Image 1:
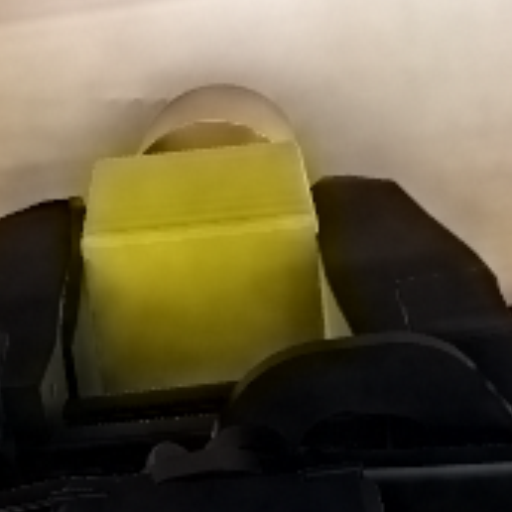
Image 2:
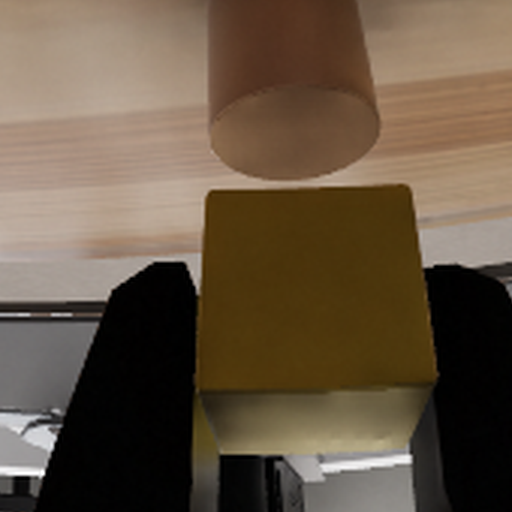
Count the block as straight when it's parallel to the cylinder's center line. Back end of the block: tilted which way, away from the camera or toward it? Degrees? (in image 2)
Toward the camera, 6°
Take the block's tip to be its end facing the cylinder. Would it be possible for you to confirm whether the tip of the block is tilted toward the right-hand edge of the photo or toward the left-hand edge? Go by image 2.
It is tilted toward the right-hand edge.
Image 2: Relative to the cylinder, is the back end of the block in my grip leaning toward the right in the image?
No
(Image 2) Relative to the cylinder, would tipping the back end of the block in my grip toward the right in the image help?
Yes
